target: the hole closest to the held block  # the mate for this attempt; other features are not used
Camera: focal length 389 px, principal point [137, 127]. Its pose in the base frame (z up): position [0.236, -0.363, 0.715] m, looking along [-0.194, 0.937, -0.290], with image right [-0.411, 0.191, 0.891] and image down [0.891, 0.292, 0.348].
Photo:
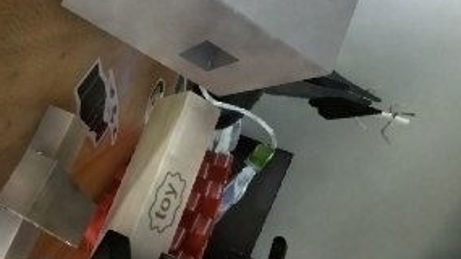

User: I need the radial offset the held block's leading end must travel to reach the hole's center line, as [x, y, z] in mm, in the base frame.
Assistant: [-0.2, 6.3, -1.5]
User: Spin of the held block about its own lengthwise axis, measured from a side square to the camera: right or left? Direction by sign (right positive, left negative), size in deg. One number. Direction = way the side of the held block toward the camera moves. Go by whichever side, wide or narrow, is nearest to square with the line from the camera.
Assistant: 28
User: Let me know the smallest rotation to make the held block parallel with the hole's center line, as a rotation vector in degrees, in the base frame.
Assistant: [0, 2, 3]
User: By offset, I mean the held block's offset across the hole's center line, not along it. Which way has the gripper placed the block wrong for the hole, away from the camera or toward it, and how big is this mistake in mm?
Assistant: Toward the camera, 7 mm.
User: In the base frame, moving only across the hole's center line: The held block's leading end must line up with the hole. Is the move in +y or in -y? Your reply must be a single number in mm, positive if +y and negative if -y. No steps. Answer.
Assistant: 6
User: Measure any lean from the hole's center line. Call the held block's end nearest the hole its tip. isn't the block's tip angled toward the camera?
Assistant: no
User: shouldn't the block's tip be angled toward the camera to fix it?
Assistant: yes
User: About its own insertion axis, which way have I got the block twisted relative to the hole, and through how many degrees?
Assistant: Clockwise, through 5 degrees.
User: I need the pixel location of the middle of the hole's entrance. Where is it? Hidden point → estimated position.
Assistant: [207, 57]
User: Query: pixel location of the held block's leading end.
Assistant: [187, 103]
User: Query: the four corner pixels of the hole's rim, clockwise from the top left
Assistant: [177, 54], [207, 40], [240, 60], [206, 71]
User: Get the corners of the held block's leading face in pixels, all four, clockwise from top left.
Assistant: [156, 98], [190, 89], [222, 109], [185, 115]
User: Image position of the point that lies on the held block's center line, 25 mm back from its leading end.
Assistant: [162, 165]
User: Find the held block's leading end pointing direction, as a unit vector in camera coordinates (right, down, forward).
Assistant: [0.38, -0.89, 0.23]
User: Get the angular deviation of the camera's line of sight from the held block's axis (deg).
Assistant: 71
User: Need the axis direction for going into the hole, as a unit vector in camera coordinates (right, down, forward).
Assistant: [0.41, -0.90, 0.17]
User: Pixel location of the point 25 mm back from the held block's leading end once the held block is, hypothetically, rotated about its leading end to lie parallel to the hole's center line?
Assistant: [161, 164]
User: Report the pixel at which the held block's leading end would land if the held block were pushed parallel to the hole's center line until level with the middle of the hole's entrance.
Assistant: [210, 51]
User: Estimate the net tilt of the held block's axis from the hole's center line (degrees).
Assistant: 4
